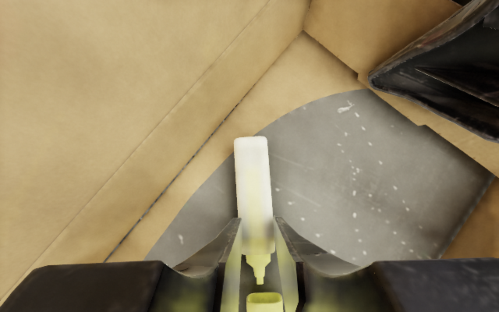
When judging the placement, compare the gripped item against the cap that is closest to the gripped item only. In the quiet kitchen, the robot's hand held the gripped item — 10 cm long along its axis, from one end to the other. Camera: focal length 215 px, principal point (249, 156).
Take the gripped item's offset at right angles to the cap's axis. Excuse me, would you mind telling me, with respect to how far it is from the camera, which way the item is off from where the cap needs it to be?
Too far from the camera
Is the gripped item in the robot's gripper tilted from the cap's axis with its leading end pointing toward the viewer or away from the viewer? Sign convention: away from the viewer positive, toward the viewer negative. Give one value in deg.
9
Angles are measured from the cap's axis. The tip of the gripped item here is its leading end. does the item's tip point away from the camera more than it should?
yes
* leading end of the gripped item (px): (260, 283)
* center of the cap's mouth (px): (264, 297)
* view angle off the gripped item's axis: 60 degrees
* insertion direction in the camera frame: [0.06, 0.99, -0.16]
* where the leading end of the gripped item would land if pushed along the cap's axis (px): (260, 296)
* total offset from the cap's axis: 3.0 mm
